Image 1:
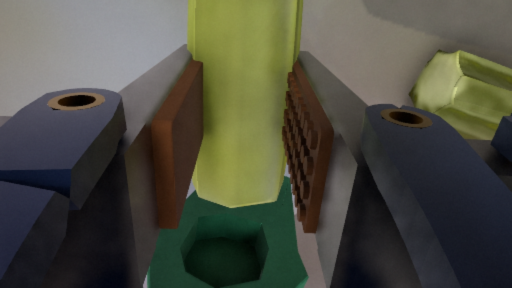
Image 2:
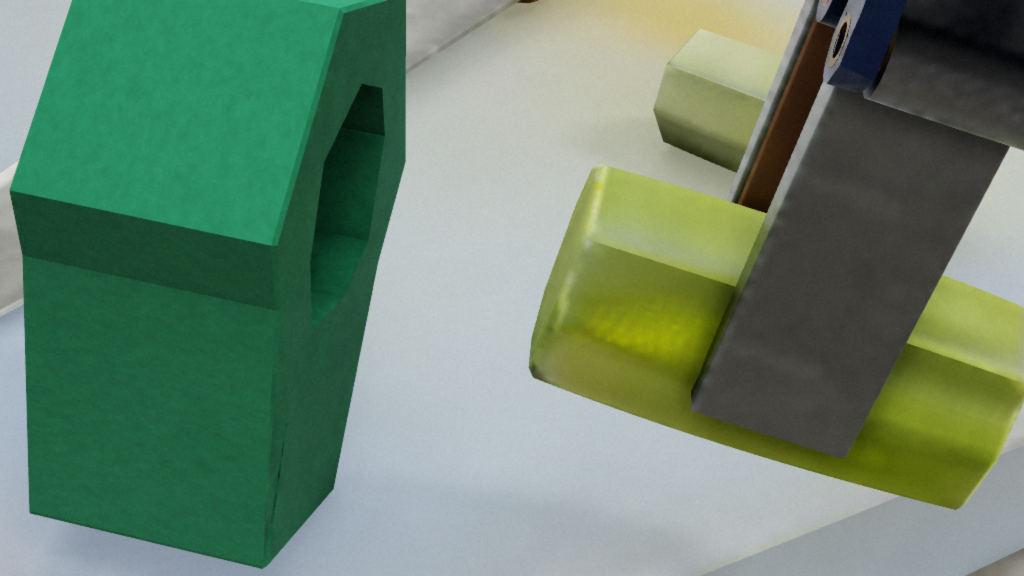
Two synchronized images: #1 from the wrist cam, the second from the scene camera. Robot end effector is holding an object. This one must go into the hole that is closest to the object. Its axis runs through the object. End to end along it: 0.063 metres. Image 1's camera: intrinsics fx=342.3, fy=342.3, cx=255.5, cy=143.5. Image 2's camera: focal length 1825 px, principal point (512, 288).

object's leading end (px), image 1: (238, 183)
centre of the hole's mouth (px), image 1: (226, 247)
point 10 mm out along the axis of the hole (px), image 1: (229, 230)
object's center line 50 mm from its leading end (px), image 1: (248, 22)
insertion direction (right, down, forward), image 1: [-0.19, 0.78, 0.60]
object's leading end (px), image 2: (562, 259)
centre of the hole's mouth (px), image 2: (349, 198)
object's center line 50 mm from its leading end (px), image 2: (899, 378)
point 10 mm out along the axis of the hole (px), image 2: (417, 212)
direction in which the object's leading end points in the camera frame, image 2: [-0.94, -0.33, -0.06]
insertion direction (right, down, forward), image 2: [-0.97, -0.20, 0.15]
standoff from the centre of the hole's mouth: 31 mm
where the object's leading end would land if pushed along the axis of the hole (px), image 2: (348, 215)
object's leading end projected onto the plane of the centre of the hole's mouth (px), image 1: (226, 241)
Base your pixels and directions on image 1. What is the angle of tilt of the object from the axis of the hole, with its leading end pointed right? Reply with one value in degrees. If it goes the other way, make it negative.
8
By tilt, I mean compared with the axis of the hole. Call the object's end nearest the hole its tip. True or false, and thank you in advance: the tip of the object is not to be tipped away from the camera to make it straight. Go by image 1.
False
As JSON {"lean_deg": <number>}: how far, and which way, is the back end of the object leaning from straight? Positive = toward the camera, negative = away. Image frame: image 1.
{"lean_deg": -12}
